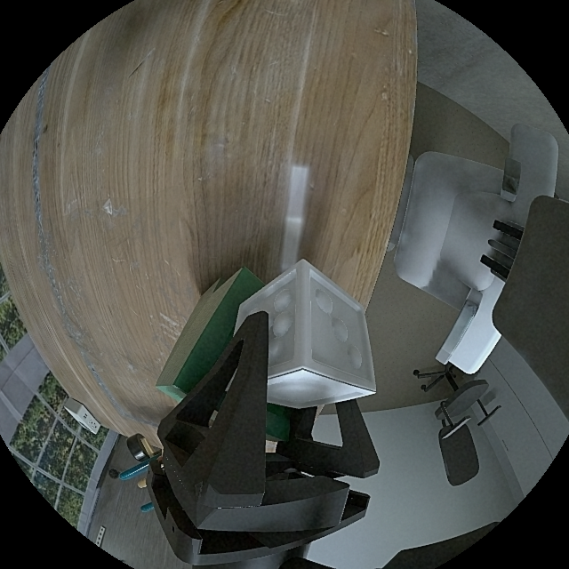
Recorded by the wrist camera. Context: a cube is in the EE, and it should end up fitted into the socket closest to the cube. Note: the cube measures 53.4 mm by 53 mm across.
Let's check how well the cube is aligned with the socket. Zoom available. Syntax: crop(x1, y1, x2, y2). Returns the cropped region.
crop(140, 250, 370, 480)
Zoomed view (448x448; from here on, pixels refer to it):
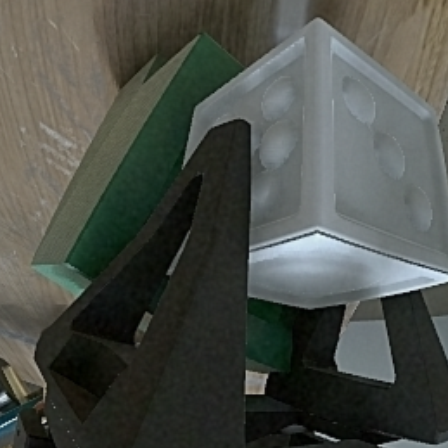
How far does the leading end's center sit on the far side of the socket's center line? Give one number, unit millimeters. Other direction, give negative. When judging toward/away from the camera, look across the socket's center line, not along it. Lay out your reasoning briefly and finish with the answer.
Leading end at [251, 212], socket at [239, 216]
Gap along the axis ≈ 6.9 mm
Pushed straight in, it lands at [238, 215]
Its miss has a component of 1.2 px towards the camera
Scale that way ≈ 2.48 px/mm
Offset = 1.2 / 2.48 = 0.5 mm
=> -0.5
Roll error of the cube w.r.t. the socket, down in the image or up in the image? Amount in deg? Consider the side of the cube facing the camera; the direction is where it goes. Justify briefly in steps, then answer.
Across its leading end, its midline runs from [243, 296] to [258, 139]
Matched to the socket, that would run from [227, 290] to [271, 148]
So it's rolled about 13° down in the image
=> 13° down
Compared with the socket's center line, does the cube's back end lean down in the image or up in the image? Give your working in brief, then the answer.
Leading end at [251, 212]
50 mm back along its center line: [385, 157]
If it were straight, that would be at [384, 172]
The difference has a component of 14.2 px up in the image
At about 4.23 px/mm, that's 14.2 / 4.23 = 3.4 mm
Its back end leans asin(3.4 / 50) = 4° that way, so its leading end points down in the image
=> Up
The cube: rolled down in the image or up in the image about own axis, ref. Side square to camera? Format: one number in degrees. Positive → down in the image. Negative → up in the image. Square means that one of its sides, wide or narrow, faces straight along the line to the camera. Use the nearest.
-34
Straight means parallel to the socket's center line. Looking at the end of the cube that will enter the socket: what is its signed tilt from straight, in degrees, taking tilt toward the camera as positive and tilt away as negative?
3°
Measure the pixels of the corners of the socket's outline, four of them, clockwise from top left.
[206, 103], [316, 189], [276, 326], [131, 248]
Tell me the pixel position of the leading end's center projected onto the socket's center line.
[252, 212]
